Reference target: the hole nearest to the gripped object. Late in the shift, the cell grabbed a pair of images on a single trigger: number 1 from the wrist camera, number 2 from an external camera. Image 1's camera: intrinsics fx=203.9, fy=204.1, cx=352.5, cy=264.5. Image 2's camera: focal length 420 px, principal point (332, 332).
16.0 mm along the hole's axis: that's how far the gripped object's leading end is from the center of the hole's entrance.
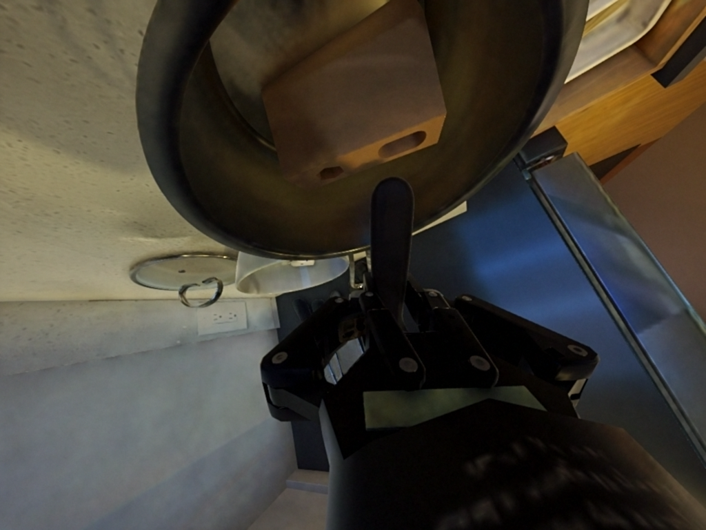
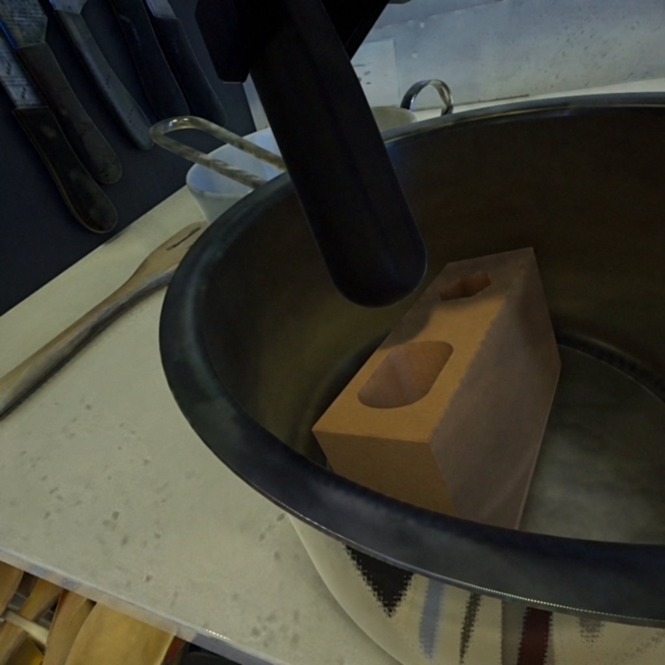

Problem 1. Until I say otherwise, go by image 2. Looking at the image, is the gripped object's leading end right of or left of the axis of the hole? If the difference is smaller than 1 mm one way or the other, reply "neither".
right
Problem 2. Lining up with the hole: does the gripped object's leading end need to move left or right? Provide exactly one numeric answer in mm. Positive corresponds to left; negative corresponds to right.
4.4
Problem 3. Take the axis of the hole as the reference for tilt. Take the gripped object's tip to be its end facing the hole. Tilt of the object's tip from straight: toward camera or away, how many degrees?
Toward, 21°
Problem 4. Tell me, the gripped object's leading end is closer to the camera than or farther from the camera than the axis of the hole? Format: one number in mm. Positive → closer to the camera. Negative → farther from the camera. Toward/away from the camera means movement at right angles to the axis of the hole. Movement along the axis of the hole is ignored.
-8.7
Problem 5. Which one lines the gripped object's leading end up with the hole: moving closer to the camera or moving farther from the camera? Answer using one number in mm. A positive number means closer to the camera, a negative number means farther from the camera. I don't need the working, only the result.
8.7
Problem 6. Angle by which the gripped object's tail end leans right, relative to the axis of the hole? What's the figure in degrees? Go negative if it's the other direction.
-1
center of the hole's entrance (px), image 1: (401, 145)
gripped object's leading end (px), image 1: (392, 176)
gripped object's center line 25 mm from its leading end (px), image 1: (391, 214)
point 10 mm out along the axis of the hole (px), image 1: (405, 161)
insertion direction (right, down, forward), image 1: [-0.25, -0.97, -0.05]
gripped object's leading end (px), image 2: (395, 303)
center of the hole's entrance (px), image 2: (405, 371)
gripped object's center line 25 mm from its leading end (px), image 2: (360, 220)
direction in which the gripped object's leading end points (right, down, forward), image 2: [0.39, 0.92, 0.01]
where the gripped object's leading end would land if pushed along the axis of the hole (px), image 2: (414, 352)
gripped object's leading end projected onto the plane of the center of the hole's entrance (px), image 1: (387, 152)
